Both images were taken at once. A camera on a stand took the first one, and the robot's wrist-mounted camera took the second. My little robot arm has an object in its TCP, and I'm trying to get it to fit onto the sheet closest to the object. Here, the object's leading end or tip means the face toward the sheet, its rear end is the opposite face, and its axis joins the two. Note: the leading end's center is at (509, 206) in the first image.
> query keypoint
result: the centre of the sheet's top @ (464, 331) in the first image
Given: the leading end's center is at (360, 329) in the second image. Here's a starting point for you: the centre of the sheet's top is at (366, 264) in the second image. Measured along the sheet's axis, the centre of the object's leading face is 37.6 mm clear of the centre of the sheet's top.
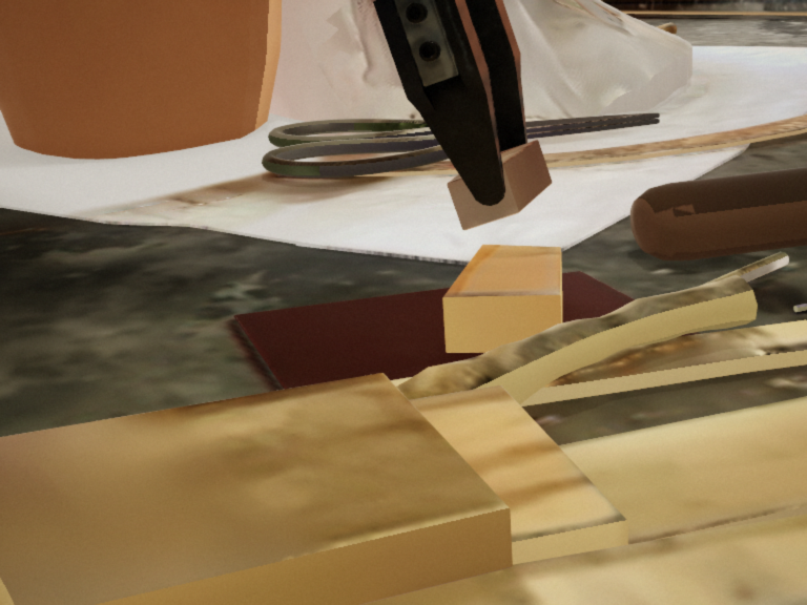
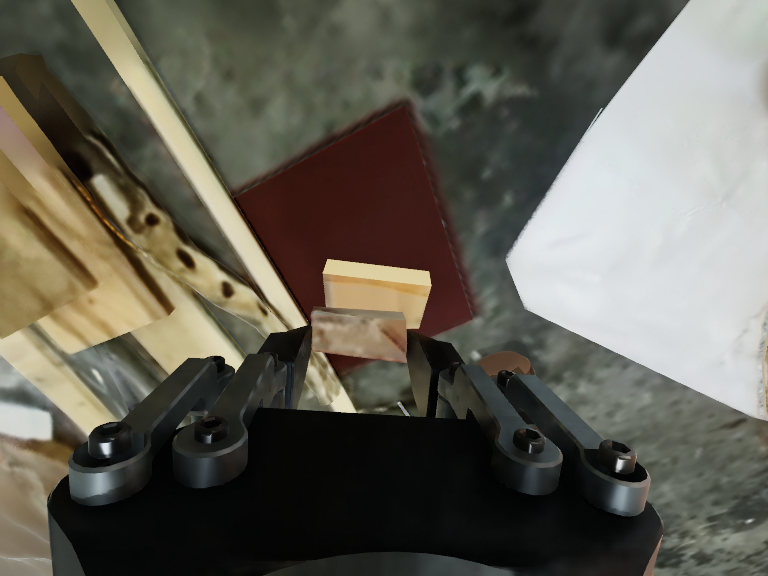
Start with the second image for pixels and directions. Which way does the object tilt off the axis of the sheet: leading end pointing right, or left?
left

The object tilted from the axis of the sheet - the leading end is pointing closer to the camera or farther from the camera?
farther

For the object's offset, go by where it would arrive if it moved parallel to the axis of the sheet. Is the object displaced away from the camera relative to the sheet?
Yes

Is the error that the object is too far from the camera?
Yes
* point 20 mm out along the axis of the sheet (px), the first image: (460, 266)
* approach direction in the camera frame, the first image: [0.06, 0.95, 0.31]
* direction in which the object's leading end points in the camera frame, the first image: [0.33, 0.93, 0.16]
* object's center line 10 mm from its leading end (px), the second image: (360, 336)
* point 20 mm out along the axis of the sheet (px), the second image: (364, 282)
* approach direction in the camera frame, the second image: [0.02, -0.48, 0.88]
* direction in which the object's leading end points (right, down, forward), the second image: [-0.07, -0.20, 0.98]
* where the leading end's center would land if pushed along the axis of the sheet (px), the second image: (365, 289)
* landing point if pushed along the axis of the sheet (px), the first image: (514, 331)

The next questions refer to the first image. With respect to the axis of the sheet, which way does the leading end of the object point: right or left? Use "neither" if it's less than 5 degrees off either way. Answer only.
right

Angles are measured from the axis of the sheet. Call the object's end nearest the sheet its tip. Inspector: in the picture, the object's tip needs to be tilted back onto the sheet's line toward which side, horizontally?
Left

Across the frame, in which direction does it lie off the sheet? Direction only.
right
